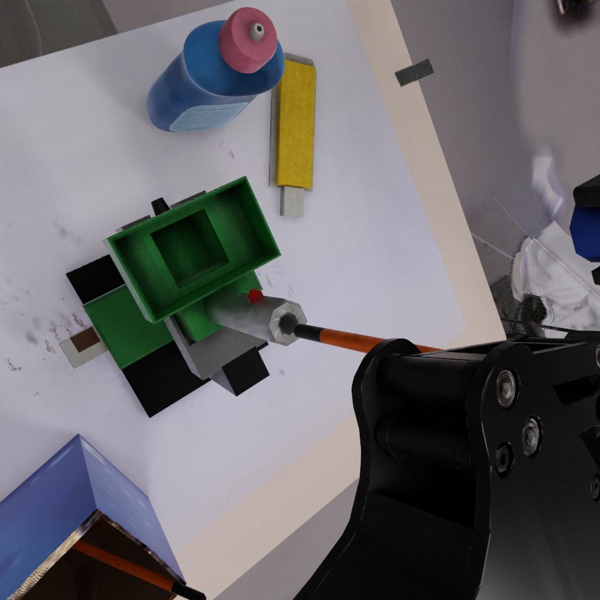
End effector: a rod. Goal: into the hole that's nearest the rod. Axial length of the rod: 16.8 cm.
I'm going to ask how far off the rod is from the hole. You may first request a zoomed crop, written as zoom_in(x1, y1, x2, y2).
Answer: zoom_in(240, 290, 340, 390)
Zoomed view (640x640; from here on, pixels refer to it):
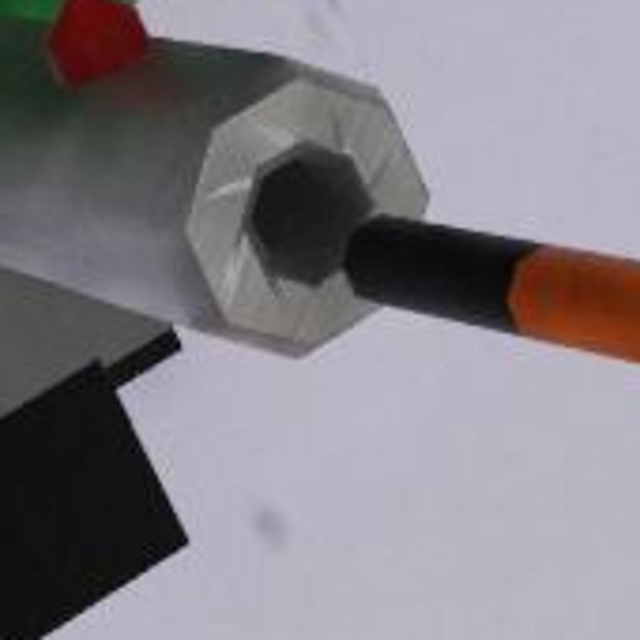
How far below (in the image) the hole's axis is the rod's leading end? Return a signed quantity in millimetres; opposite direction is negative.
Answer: 2.3
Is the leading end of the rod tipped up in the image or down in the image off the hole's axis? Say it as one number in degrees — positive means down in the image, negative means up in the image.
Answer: 1
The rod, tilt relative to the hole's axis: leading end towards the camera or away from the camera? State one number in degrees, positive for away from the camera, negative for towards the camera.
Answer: -2
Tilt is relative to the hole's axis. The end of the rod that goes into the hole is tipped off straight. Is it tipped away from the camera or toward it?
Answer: toward
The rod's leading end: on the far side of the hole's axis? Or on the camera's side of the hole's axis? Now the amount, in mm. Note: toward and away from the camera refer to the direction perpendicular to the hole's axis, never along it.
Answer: far side, 2.8 mm
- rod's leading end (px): (364, 256)
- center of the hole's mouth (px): (309, 213)
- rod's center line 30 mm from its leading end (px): (567, 297)
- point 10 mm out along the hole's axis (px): (366, 226)
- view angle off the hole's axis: 27°
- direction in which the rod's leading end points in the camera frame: [-0.50, -0.05, 0.87]
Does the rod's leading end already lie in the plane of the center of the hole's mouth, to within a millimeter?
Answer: no
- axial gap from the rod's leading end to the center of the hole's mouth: 5.8 mm
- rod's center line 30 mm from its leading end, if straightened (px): (556, 305)
